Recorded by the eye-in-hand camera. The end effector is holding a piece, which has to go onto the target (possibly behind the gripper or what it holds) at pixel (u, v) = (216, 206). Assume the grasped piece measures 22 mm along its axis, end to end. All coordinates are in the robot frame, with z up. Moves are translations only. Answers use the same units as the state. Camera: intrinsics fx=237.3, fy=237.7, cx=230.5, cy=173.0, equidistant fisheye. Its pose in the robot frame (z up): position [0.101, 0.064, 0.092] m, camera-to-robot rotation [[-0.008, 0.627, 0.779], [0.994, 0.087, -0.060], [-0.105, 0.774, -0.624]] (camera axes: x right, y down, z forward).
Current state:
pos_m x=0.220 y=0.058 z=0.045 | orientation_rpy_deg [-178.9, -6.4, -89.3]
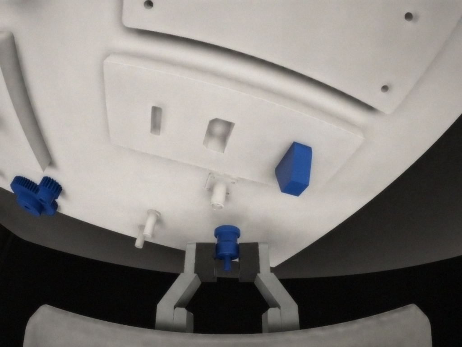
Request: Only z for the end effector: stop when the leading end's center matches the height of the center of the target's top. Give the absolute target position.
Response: x=0.220 y=0.058 z=0.031
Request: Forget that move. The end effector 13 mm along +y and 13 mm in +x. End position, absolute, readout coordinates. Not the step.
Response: x=0.233 y=0.071 z=0.045
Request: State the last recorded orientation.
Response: [-178.9, -6.4, -89.3]
